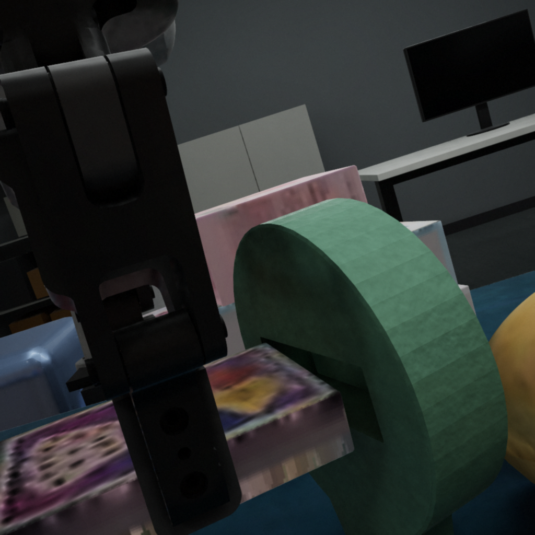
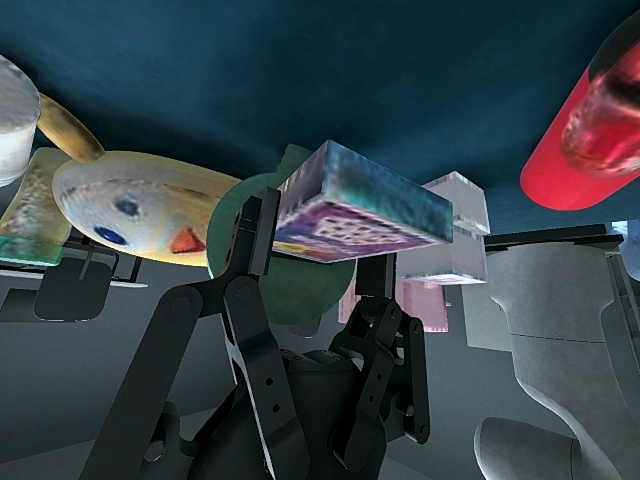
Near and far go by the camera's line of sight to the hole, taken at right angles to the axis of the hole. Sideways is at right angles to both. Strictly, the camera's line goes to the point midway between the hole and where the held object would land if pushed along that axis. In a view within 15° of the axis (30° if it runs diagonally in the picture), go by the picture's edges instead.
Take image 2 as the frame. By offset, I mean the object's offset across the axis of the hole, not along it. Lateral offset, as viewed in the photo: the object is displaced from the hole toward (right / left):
Left
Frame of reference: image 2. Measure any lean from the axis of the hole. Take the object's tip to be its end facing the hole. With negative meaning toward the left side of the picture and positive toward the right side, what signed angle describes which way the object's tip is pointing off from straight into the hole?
-6°
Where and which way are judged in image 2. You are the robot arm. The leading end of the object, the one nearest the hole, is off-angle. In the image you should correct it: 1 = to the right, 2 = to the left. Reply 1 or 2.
1
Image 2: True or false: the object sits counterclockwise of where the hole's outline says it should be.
False.
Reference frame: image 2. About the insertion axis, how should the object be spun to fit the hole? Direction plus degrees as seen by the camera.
CCW 3°
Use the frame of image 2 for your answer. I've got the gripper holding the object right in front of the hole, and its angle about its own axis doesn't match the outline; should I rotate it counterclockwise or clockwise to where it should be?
Rotate it 3° counterclockwise.
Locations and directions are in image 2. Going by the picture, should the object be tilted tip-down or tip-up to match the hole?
tip-down
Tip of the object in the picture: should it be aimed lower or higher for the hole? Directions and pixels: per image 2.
lower
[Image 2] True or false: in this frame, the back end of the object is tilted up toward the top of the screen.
False
